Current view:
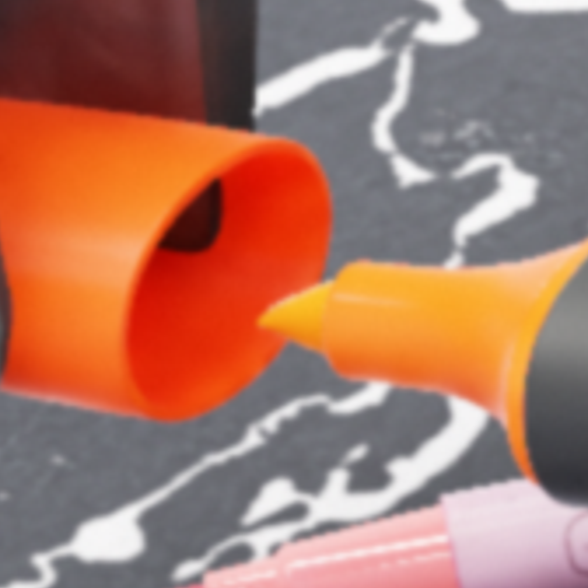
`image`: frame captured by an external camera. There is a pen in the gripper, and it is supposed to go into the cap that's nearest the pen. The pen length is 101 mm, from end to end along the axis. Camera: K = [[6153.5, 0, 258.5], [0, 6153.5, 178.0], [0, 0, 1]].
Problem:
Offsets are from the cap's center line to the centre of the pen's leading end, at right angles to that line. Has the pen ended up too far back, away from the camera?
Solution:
No
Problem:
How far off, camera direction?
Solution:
3 mm too close to the camera.
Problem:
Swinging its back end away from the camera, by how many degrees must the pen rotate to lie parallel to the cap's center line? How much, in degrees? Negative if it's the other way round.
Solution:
1
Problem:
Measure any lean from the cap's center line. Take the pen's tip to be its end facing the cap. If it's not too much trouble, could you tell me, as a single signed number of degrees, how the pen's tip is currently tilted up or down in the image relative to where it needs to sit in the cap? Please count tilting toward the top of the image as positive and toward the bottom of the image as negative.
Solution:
-3°
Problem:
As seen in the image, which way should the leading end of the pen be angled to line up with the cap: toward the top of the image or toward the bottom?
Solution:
top
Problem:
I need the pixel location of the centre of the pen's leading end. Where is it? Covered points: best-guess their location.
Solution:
(270, 311)
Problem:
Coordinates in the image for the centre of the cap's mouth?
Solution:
(229, 279)
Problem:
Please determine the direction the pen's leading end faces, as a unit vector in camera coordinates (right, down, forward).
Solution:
[-0.84, -0.09, 0.54]
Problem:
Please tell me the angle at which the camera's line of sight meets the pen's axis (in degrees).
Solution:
58°
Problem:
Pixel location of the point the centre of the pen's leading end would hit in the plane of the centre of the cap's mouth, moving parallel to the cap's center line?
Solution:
(199, 298)
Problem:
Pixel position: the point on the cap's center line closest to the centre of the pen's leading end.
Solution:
(299, 292)
